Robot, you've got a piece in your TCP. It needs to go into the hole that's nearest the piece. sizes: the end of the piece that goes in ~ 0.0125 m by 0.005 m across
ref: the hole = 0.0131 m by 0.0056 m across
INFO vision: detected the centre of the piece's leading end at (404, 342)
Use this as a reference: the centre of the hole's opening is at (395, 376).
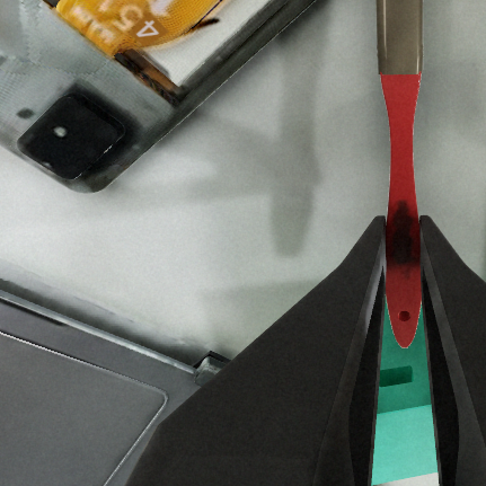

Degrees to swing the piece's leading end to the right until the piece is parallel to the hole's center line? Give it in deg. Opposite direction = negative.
0.2
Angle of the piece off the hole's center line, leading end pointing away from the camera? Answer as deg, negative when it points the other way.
-7.9
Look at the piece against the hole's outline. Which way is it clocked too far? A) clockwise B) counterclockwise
A
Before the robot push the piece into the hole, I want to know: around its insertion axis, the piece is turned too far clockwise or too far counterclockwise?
Too far clockwise
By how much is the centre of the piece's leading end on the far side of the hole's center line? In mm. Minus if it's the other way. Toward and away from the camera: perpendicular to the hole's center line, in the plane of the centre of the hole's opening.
1.7
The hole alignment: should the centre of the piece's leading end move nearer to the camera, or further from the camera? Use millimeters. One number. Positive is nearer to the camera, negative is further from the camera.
1.7
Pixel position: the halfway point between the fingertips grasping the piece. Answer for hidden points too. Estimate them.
(402, 230)
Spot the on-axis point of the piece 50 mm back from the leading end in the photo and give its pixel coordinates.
(402, 219)
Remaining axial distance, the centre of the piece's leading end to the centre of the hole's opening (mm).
16.5 mm
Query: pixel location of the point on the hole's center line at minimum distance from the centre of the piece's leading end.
(394, 347)
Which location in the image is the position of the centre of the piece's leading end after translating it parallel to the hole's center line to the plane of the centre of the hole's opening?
(405, 371)
